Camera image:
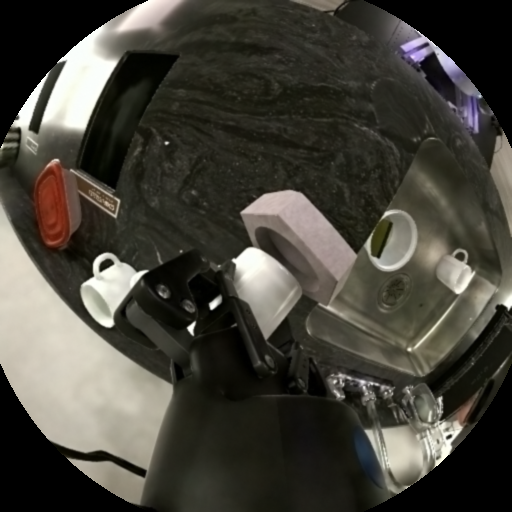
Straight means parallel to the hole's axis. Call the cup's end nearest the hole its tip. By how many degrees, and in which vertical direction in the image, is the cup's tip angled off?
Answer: 5° up

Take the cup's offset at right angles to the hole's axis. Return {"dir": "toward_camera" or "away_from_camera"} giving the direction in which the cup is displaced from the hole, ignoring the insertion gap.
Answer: {"dir": "away_from_camera"}

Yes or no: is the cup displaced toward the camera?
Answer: No
